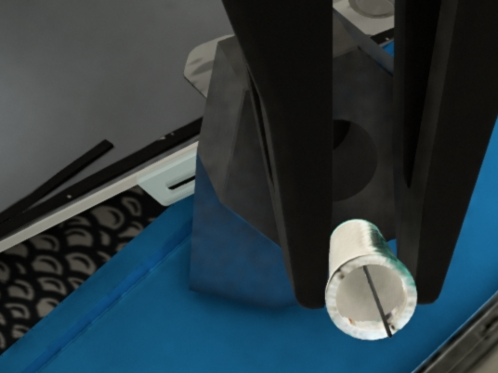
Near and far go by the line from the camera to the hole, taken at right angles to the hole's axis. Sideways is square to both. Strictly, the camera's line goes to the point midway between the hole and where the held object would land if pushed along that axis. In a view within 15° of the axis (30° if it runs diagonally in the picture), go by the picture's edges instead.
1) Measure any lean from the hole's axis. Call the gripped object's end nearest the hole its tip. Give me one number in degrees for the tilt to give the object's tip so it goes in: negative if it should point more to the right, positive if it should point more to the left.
+4°

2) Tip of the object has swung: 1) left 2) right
2

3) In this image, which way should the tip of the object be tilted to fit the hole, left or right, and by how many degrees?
Left, 4 degrees

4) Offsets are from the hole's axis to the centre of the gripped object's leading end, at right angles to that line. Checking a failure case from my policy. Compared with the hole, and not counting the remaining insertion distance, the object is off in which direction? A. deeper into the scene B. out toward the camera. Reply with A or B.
A

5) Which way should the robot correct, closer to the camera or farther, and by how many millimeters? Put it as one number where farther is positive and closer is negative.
-5 mm

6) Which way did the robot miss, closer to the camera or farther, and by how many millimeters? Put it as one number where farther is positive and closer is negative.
+5 mm

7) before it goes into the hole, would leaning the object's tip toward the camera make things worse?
no

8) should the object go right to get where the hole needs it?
yes
